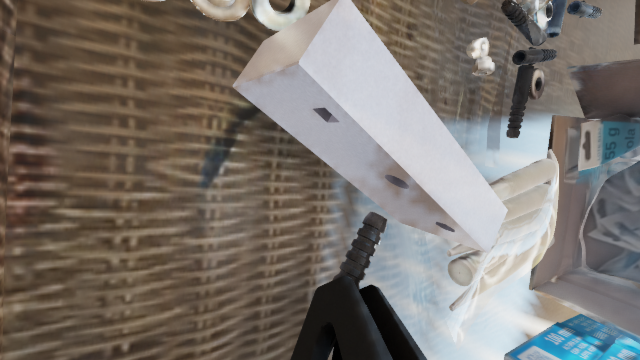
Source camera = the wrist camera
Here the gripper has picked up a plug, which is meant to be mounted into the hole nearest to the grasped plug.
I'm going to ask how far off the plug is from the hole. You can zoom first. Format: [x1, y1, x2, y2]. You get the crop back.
[310, 140, 490, 320]
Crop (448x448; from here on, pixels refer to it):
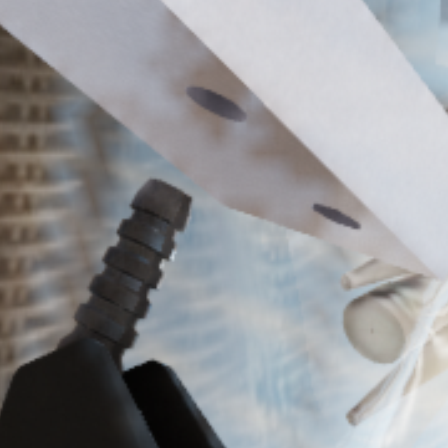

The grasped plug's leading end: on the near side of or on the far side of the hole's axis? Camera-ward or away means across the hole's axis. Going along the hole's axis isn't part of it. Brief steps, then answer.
Leading end at (171, 187), hole at (215, 104)
Gap along the axis ≈ 14.2 mm
Pushed straight in, it lands at (214, 107)
Its miss has a component of 3.9 px to the far side
Scale that way ≈ 1.89 px/mm
Offset = 3.9 / 1.89 = 2.1 mm
Answer: Far side

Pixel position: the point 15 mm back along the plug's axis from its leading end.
(128, 278)

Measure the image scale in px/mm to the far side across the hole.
1.9

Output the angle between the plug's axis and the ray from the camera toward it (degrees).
79
